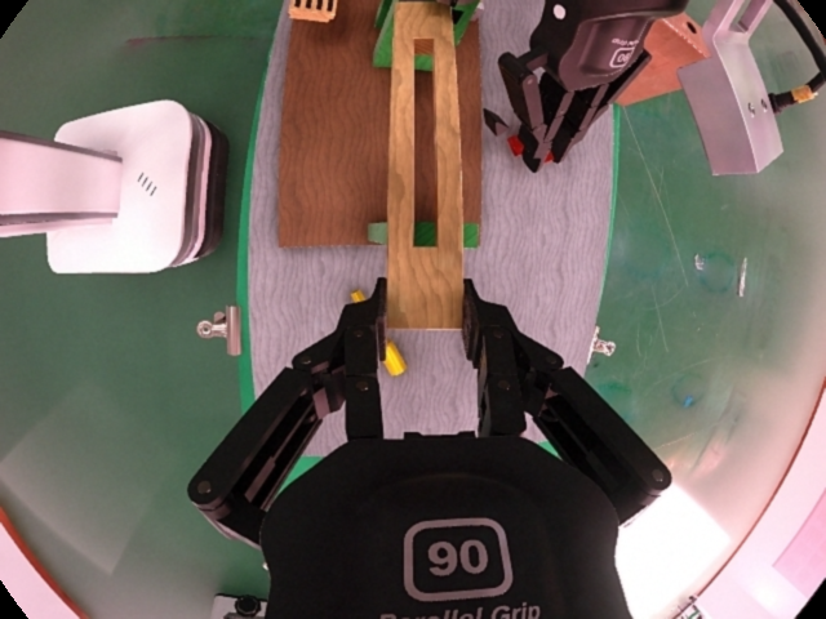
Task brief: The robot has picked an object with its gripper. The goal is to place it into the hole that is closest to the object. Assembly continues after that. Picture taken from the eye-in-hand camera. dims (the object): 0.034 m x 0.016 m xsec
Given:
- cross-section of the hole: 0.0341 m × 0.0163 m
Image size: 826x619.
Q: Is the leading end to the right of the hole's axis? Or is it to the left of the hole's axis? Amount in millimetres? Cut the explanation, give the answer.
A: 7 mm left
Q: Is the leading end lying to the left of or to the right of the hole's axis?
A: Left
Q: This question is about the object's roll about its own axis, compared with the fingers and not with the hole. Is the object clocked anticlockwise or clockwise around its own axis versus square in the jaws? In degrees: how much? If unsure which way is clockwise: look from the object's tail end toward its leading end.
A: 2° anticlockwise
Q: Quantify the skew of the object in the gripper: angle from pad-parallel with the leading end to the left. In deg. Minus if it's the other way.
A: 0
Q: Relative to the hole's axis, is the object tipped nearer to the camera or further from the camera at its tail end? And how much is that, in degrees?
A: 13° nearer
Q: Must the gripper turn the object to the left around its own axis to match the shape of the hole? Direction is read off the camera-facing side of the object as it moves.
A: No
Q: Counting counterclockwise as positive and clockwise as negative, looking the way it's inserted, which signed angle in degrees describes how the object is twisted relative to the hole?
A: 12°
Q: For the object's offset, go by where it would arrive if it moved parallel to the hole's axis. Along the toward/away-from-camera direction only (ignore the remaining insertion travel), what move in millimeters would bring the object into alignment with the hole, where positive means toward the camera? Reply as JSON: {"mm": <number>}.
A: {"mm": -8}
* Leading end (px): (422, 9)
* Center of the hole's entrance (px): (433, 13)
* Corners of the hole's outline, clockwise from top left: (409, 3), (463, 11), (455, 24), (405, 17)
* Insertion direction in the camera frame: [0.02, -0.97, -0.24]
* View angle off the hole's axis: 54°
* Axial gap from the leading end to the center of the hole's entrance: 2 mm
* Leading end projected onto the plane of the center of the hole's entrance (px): (422, 7)
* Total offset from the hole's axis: 11 mm
